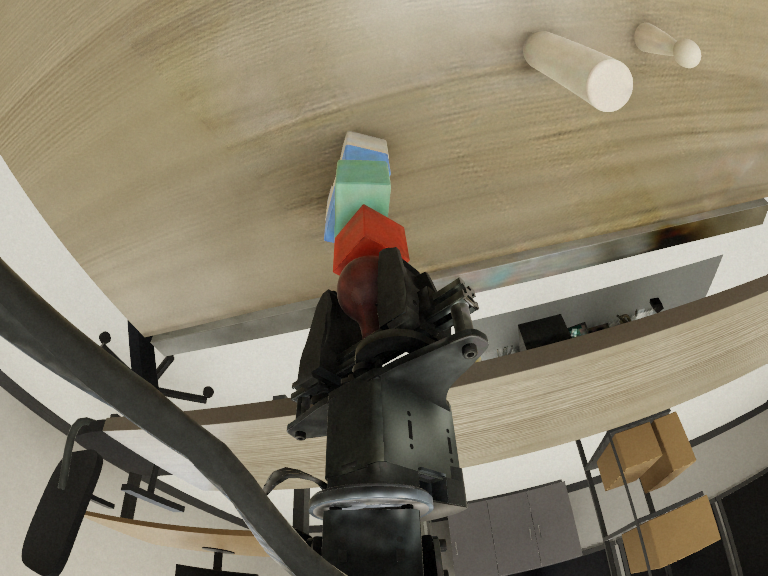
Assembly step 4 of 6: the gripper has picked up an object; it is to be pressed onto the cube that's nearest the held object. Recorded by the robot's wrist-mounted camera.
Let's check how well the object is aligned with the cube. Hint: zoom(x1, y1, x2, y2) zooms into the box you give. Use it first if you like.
zoom(300, 210, 450, 360)
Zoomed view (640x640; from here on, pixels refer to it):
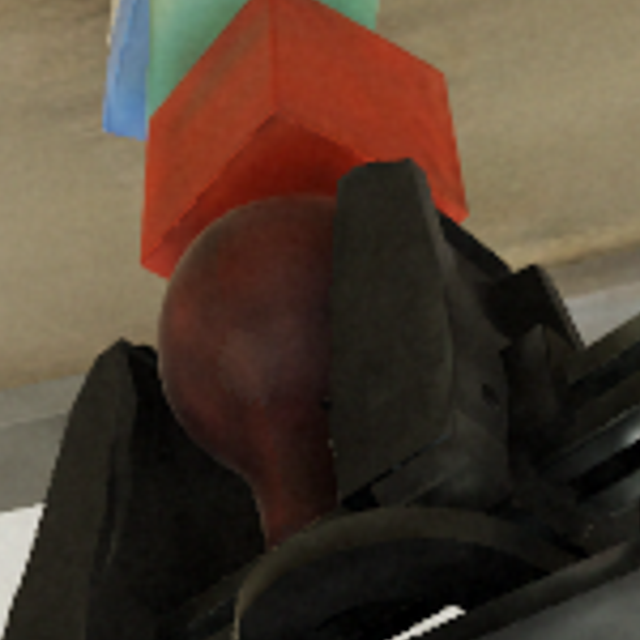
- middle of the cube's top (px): (300, 243)
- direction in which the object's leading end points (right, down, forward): [-0.05, -0.70, 0.71]
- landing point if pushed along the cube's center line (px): (297, 254)
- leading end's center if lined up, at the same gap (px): (302, 274)

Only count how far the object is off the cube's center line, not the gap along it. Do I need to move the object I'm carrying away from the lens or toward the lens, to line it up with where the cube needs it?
I need to move it toward the lens.

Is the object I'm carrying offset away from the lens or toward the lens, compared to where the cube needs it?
It's offset away from the lens.
